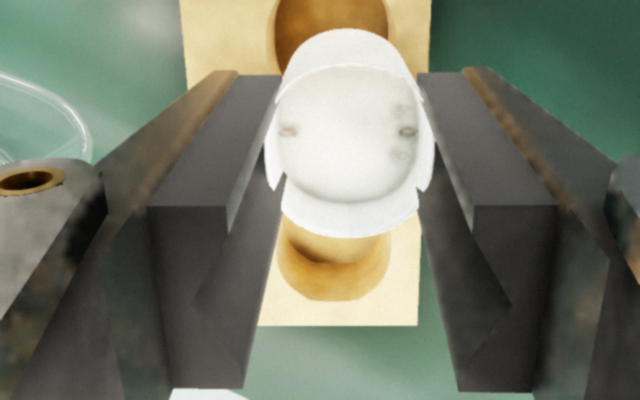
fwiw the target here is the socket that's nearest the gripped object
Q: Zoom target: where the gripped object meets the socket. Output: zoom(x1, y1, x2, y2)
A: zoom(200, 0, 540, 340)
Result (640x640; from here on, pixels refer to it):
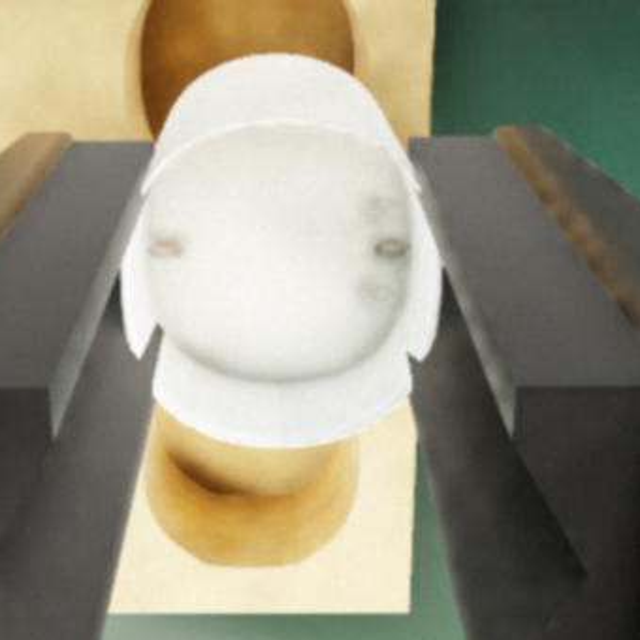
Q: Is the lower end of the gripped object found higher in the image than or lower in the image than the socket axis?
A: lower
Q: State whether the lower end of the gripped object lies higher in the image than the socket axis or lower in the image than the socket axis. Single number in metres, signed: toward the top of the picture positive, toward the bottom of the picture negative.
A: -0.0090
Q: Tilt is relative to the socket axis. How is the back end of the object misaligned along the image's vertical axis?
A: Tilted down
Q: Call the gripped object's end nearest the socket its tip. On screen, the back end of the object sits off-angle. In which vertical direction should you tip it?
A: Up
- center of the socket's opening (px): [246, 98]
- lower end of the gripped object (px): [274, 189]
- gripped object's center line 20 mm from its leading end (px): [277, 243]
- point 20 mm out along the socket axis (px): [245, 127]
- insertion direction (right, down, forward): [0.02, -0.36, 0.93]
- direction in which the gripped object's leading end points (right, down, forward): [0.02, -0.41, 0.91]
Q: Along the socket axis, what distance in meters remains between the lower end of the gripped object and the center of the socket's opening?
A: Unclear from nearly end-on: roughly 0.0000 to 0.0100 m. A side view would settle it.
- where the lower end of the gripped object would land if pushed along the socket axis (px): [273, 176]
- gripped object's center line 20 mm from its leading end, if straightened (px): [278, 233]
